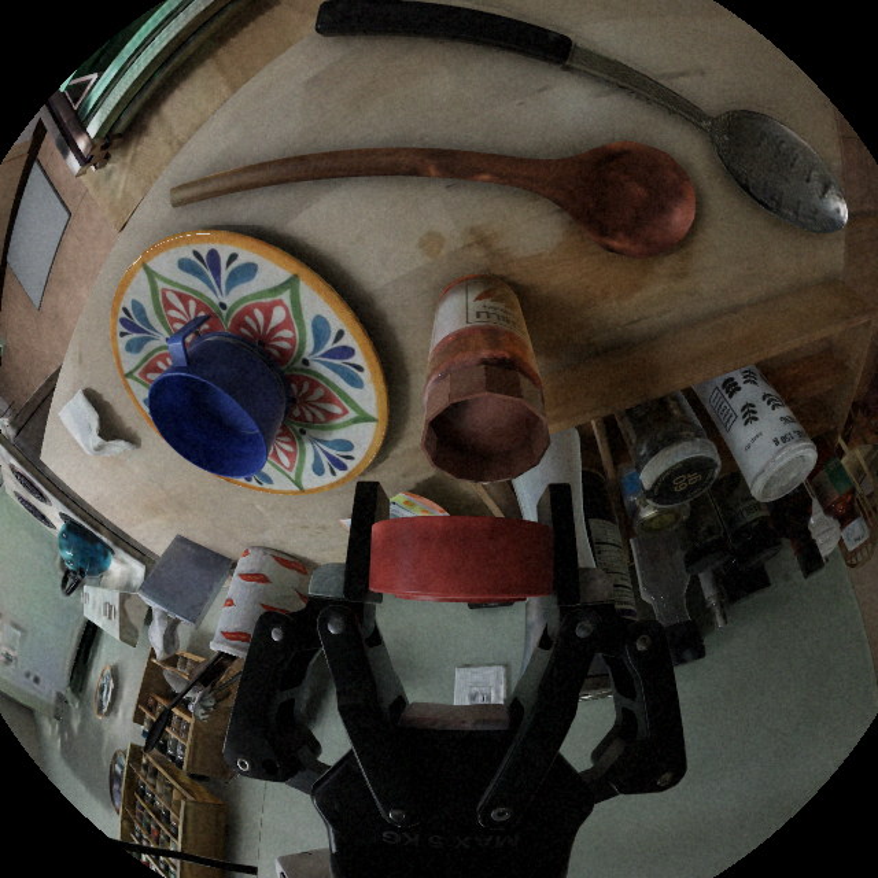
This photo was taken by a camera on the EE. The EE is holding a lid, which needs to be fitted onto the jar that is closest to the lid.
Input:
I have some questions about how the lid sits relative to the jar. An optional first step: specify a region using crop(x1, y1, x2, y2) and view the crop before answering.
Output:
crop(300, 320, 600, 620)
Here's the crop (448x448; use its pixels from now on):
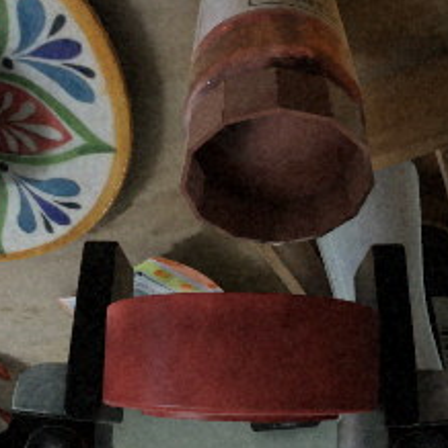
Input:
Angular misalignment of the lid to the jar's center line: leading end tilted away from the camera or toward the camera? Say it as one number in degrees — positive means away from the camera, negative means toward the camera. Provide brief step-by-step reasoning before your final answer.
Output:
If it were straight, the lid would be seen about 61° from end-on
It's seen about 81° from end-on
Its tail end leans 81 - 61 = 20° away from the camera, so its leading end points toward the camera
=> -20
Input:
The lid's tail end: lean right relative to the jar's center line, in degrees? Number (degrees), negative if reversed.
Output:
-1
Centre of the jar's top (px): (277, 185)
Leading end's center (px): (243, 319)
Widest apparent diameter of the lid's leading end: 273 px
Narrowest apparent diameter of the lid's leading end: 45 px
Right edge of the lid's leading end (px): (378, 318)
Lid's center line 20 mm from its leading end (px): (240, 415)
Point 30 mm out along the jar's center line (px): (281, 285)
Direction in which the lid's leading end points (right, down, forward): [0.04, -0.91, 0.41]
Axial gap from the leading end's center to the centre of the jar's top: 38.5 mm
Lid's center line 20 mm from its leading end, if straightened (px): (240, 409)
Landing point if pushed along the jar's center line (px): (245, 185)
